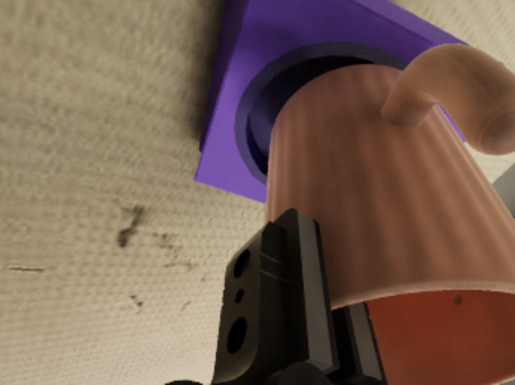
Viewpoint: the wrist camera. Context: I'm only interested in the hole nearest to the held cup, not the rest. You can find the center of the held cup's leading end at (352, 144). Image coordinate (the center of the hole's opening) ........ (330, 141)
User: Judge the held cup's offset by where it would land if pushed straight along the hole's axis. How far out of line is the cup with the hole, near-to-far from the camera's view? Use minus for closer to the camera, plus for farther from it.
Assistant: -1.4 mm
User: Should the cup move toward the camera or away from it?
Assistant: away
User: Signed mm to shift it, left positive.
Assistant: 10.2 mm
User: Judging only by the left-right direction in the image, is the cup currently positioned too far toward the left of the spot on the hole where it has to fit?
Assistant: No
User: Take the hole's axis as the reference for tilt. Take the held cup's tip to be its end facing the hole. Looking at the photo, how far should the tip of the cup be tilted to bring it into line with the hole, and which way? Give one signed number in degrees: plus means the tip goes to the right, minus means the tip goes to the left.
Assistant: 5°
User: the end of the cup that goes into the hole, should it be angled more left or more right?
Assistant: right
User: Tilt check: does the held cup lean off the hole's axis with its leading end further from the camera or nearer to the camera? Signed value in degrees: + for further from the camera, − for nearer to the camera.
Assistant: 1
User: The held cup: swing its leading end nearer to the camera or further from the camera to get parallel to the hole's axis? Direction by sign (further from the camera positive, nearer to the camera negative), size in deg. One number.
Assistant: -1
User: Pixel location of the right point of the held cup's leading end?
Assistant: (436, 132)
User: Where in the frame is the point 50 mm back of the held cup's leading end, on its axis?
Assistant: (372, 227)
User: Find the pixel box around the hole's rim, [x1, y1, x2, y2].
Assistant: [246, 55, 419, 198]
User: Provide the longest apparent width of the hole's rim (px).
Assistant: 174 px
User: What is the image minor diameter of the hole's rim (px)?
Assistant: 142 px
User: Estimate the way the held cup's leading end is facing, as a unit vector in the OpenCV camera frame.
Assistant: [-0.02, -0.74, 0.68]
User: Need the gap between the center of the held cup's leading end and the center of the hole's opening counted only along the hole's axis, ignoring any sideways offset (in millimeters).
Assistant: 5.7 mm
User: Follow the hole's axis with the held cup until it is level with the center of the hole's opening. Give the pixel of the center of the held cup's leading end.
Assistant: (351, 136)
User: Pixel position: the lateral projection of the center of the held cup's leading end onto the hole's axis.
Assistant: (330, 148)
